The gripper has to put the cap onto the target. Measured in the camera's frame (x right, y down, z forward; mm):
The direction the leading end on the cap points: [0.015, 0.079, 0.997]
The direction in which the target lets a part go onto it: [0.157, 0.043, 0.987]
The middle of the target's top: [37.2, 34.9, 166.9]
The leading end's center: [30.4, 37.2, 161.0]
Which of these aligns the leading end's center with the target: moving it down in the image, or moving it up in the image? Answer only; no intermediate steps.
up
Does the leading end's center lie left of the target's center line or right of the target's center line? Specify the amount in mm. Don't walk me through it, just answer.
left, 5.7 mm
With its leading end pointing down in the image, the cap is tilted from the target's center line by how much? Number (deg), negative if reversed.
2.0
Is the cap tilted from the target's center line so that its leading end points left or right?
left
